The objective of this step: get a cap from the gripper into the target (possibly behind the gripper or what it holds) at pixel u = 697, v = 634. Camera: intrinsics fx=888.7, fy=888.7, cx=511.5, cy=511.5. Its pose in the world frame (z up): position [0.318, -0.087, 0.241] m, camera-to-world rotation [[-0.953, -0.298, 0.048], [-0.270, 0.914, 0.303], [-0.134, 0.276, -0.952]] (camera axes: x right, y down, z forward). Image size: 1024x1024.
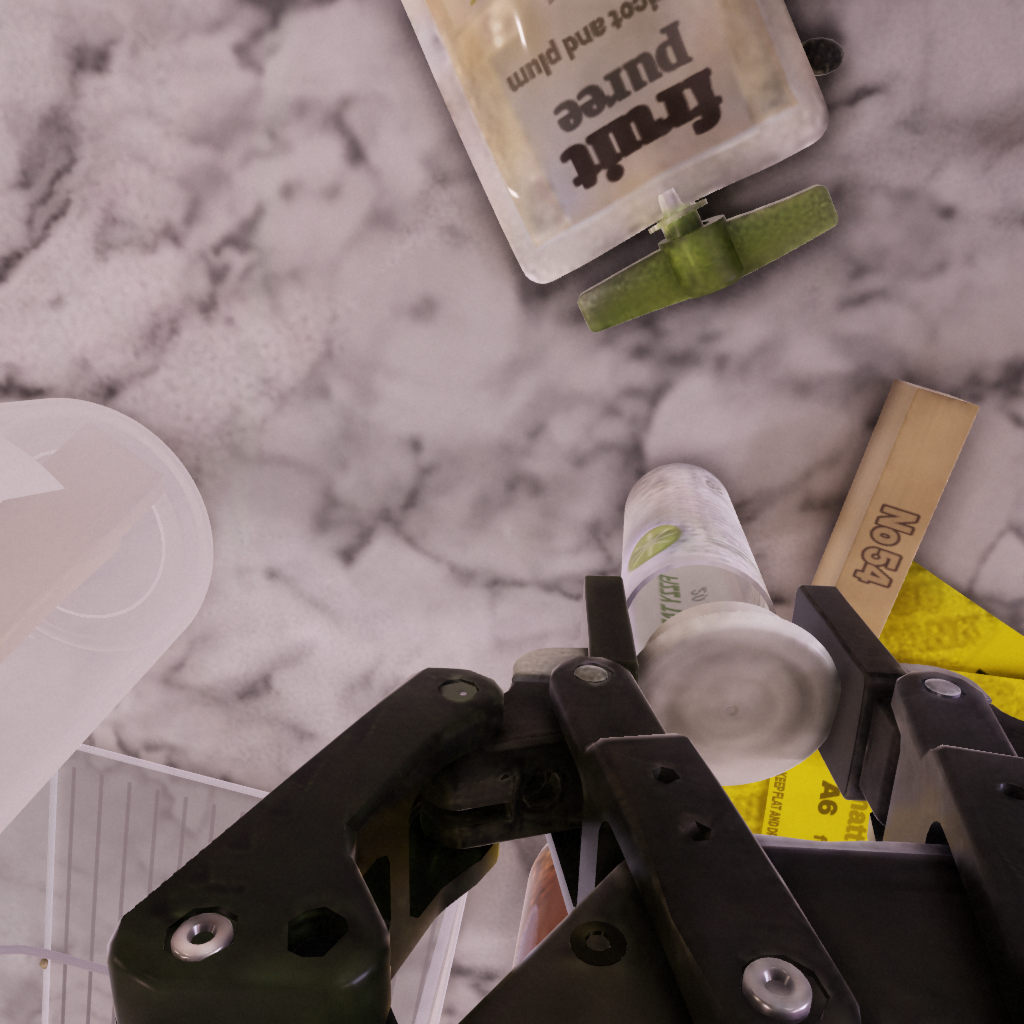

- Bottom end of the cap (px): (719, 666)
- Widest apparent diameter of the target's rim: 150 px
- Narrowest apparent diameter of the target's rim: 134 px
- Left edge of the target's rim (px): (624, 645)
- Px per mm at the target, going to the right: 5.4
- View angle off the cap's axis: 41 deg
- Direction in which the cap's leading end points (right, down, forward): [0.04, -0.50, 0.87]
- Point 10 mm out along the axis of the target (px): (701, 657)
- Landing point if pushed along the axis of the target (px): (712, 629)
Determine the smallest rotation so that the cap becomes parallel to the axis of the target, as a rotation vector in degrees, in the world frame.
[12, 9, 0]
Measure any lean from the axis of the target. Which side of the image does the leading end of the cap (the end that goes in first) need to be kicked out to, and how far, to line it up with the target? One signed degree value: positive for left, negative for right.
-2°
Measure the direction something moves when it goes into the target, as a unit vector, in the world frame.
[0.00, 0.00, -1.00]
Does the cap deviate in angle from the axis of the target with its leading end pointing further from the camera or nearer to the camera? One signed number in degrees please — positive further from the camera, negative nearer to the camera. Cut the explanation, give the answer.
-14
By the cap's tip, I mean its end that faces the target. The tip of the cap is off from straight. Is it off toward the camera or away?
toward
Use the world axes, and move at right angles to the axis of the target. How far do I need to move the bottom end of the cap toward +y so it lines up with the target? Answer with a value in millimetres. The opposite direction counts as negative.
1.9
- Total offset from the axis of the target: 2.9 mm
